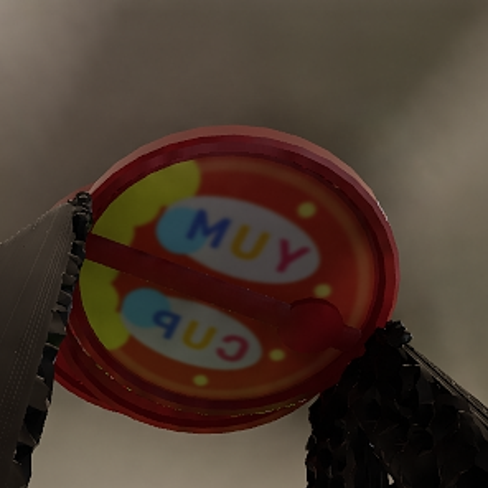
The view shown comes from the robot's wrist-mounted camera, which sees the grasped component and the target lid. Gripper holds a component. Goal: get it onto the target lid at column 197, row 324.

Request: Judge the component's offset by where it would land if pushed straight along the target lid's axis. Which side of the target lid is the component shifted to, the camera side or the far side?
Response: The camera side, 10.0 mm.
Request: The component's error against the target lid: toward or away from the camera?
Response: Toward
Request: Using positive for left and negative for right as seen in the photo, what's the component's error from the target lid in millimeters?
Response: -3.7 mm
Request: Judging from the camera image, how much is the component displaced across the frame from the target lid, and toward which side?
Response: 3.7 mm toward the right
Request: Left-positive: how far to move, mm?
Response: 3.7 mm
